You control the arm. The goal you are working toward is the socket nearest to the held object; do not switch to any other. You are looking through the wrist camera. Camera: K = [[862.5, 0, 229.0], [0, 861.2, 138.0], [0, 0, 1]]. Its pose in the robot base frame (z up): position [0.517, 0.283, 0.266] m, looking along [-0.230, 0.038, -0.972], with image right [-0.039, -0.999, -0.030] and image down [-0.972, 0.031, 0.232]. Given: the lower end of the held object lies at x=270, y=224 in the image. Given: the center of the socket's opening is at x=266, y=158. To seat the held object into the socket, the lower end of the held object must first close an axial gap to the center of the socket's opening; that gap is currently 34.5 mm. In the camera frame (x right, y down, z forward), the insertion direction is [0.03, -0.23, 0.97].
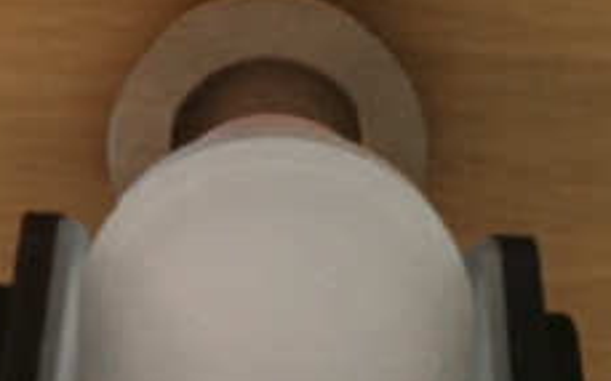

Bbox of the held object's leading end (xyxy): [159, 114, 383, 328]
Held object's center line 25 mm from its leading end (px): x=271, y=269
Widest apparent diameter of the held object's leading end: 225 px
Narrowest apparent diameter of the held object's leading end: 213 px
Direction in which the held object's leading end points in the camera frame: [0.04, -0.21, 0.98]
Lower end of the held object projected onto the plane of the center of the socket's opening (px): x=268, y=176

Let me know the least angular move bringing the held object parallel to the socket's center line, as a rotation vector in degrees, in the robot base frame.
[1, -1, 0]

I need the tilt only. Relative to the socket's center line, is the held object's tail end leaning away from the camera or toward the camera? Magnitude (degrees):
Toward, 1 degree

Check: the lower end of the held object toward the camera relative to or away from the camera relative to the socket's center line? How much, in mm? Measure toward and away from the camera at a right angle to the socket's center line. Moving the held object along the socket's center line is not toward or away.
Away, 4 mm

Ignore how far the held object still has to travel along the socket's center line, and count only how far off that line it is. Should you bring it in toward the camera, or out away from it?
In toward the camera

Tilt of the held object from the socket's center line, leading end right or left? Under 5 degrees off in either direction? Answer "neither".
neither

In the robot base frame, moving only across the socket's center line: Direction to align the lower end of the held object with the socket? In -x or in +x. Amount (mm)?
+x, 4 mm

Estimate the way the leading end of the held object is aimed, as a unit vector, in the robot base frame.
[-0.02, -0.01, -1.00]
